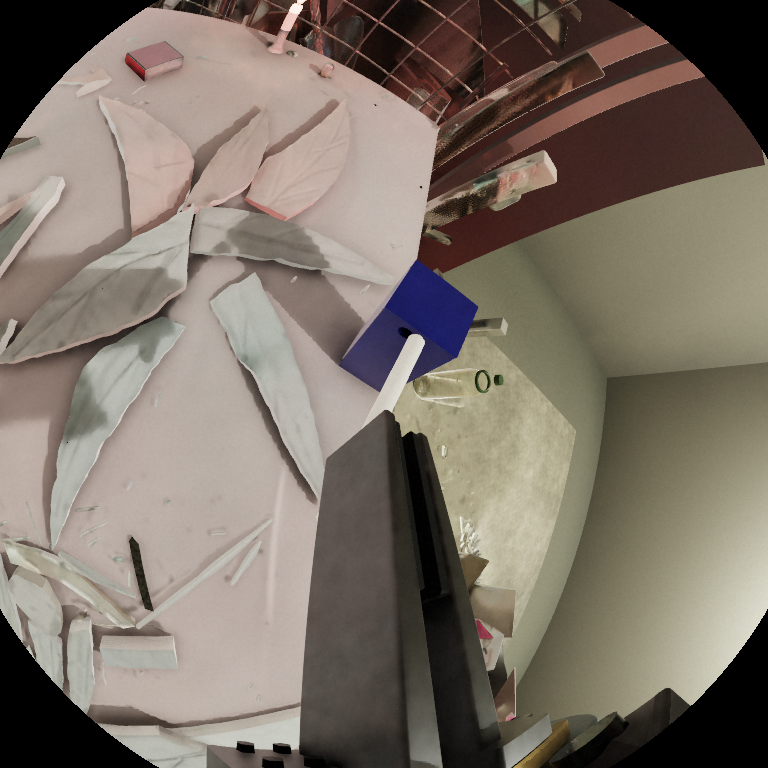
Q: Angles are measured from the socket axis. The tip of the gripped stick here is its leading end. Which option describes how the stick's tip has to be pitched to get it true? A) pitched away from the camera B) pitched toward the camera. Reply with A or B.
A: A
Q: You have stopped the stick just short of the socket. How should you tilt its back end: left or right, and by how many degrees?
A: Left, 2°
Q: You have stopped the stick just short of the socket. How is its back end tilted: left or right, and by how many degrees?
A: Right, 2°
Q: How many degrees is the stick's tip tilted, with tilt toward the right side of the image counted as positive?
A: -2°
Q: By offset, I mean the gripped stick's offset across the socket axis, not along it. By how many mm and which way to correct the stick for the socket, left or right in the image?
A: 5.4 mm left
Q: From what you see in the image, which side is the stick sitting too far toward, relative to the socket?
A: The right
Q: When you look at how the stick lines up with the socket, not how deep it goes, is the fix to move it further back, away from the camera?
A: Yes
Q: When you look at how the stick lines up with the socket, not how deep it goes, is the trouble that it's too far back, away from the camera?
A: No
